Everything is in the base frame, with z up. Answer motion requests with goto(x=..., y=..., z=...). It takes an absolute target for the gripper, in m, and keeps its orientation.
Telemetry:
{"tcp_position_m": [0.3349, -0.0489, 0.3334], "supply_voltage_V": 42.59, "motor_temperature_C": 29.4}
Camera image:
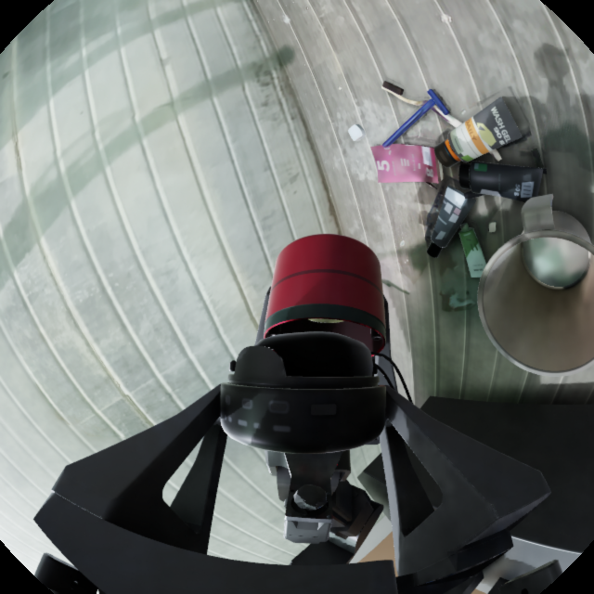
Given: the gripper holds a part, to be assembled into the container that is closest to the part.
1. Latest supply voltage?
42.59 V
